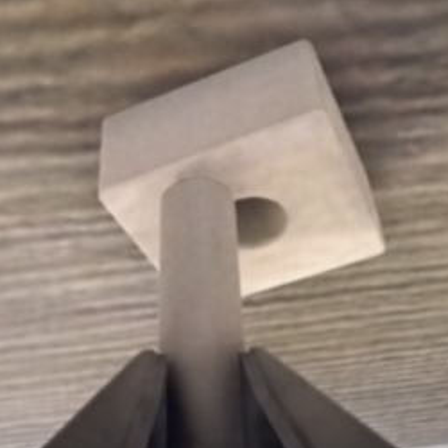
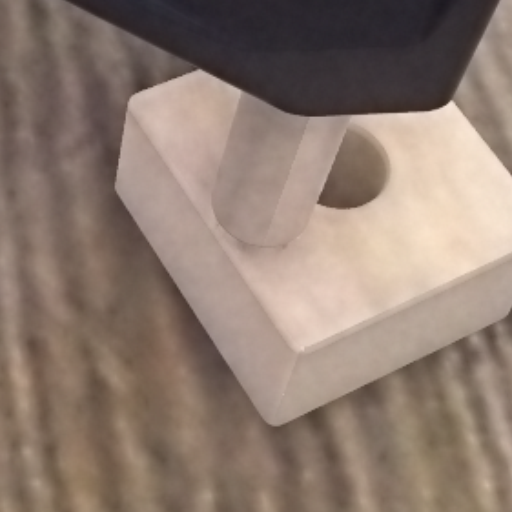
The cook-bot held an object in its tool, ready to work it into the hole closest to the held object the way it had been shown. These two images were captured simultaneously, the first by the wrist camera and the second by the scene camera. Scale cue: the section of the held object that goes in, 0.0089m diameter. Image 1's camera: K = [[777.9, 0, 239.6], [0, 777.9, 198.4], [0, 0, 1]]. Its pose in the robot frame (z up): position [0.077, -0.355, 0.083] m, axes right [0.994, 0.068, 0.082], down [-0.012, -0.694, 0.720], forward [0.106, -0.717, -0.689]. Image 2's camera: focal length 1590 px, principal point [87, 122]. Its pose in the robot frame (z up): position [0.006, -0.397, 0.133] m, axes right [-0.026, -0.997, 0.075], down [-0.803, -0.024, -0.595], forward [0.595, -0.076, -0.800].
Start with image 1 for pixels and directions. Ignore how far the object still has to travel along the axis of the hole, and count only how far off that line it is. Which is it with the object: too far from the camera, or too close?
Too close to the camera, 9.1 mm.

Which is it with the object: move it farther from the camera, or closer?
Move it farther from the camera, 9.1 mm.
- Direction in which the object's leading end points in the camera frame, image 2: [-0.09, 0.57, 0.82]
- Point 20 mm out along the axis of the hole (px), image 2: [385, 20]

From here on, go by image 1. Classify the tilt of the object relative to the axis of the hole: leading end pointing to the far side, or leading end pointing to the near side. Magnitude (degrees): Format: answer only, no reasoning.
0°
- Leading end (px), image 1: [197, 200]
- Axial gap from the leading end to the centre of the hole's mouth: 3.2 mm
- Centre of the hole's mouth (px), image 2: [336, 160]
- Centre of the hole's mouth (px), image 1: [250, 225]
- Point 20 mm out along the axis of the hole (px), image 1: [266, 356]
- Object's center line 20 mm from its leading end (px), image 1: [200, 343]
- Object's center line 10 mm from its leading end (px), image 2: [281, 142]
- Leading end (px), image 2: [260, 206]

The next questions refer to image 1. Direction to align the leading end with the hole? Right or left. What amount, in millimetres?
6.3 mm right

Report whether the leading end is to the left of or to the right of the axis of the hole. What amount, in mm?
6.3 mm left

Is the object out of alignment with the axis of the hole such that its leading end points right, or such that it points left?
Right

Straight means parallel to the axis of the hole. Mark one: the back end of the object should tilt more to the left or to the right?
right
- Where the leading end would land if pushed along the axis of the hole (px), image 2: [254, 226]
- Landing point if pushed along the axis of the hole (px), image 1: [196, 181]

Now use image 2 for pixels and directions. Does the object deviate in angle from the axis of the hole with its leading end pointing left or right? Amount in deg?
1° left
